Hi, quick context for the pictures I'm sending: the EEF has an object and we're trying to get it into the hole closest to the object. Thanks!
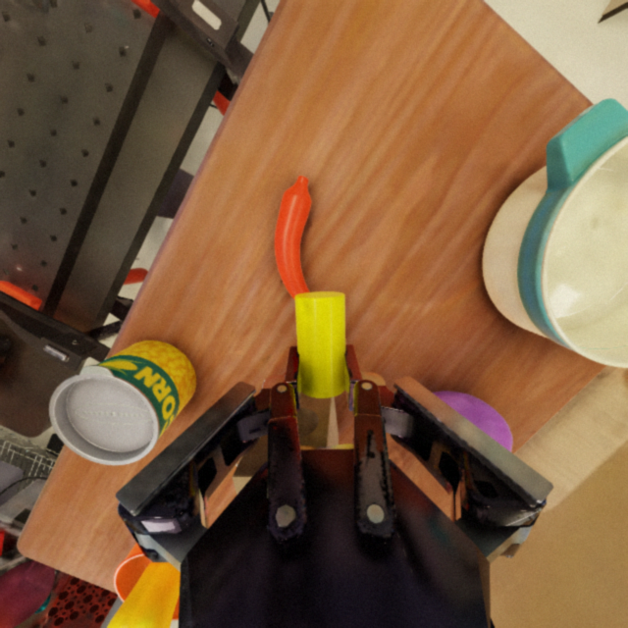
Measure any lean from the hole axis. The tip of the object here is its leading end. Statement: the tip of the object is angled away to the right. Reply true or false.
false

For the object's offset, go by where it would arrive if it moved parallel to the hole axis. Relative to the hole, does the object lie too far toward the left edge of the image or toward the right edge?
It lies too far toward the right edge.

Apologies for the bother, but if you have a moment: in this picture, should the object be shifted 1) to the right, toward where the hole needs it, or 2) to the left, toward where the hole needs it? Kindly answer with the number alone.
2

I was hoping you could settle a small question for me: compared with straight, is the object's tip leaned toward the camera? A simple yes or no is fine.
Yes
